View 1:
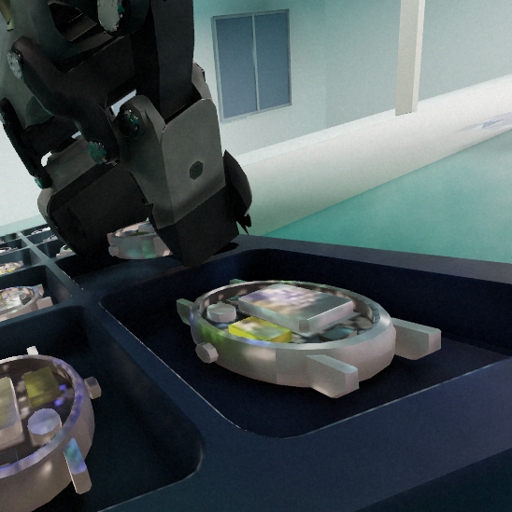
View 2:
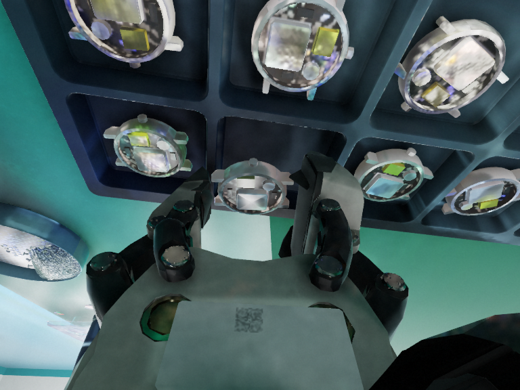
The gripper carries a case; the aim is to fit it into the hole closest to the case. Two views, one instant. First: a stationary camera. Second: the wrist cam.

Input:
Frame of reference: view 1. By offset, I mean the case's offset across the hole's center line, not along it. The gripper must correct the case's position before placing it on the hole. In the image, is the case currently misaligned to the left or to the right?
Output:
To the right

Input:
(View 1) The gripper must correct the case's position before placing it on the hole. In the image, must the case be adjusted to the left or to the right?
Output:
To the left

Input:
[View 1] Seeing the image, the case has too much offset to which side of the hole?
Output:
The right

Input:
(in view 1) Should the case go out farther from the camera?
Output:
Yes

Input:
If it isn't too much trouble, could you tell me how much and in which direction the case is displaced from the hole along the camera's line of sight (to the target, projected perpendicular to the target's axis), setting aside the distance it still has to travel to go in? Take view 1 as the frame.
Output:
5.2 mm toward the camera

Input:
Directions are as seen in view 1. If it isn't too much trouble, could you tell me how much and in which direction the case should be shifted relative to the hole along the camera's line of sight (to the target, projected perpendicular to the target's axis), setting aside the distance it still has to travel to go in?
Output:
5.2 mm away from the camera
